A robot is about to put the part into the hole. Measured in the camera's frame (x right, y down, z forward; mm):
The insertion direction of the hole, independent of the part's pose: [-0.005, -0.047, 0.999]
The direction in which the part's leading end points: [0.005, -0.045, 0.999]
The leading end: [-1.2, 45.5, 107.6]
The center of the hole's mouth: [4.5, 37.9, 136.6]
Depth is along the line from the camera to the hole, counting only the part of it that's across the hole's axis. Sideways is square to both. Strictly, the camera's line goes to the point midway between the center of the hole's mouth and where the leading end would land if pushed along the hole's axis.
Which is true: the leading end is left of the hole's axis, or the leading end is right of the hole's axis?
Left
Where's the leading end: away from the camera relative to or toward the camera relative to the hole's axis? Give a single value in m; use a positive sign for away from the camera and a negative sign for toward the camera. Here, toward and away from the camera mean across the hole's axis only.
+0.0059
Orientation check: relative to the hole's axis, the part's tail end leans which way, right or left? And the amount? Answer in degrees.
Left, 0.6 deg
